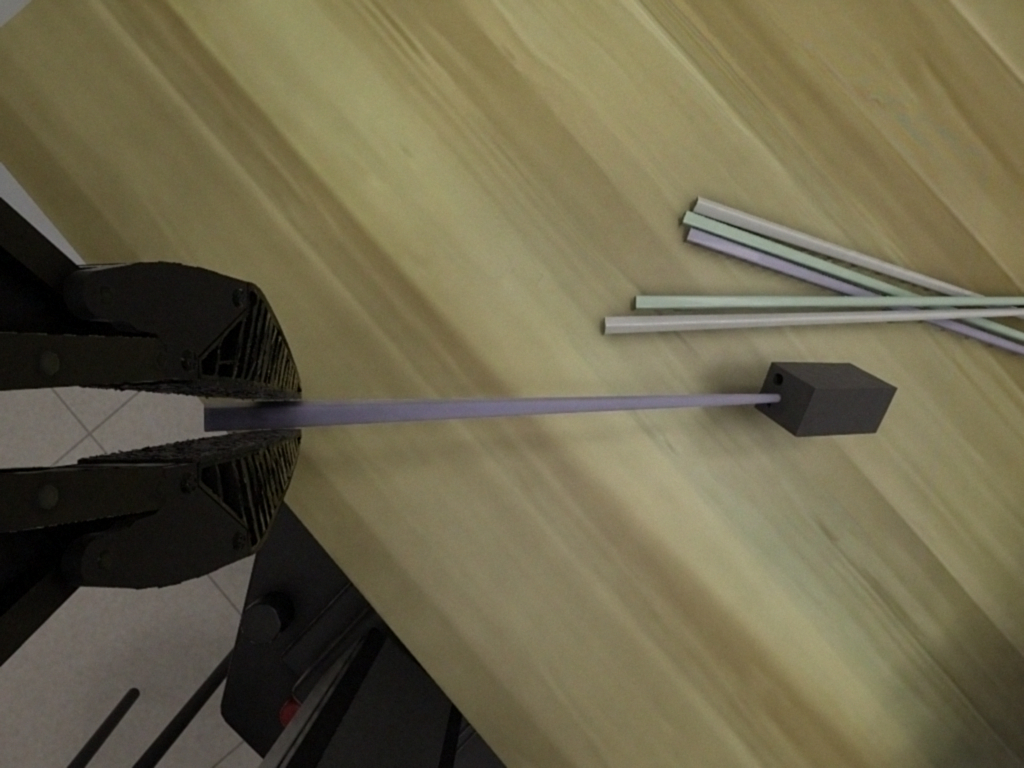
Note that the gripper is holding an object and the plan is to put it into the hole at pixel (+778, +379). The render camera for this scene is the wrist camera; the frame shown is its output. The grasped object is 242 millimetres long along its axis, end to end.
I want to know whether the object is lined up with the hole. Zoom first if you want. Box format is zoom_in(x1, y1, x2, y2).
zoom_in(720, 330, 820, 430)
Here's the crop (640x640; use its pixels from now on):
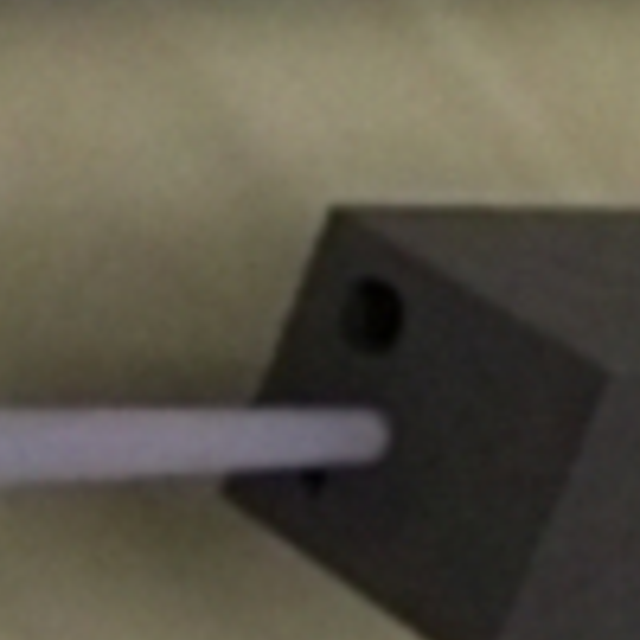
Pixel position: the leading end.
(370, 434)
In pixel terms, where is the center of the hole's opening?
(371, 317)
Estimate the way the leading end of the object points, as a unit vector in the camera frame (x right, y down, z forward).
[0.90, -0.01, 0.44]
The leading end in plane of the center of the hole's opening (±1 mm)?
yes
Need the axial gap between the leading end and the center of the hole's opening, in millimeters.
0
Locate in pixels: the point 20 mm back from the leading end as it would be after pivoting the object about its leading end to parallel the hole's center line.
(162, 438)
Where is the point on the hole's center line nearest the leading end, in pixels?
(369, 317)
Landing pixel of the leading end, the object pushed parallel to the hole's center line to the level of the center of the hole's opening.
(372, 434)
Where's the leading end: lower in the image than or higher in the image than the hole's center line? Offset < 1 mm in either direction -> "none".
lower
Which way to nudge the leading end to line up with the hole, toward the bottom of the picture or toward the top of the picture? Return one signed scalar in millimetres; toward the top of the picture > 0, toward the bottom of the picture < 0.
9
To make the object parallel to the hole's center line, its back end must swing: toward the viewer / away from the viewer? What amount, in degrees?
3.0° away
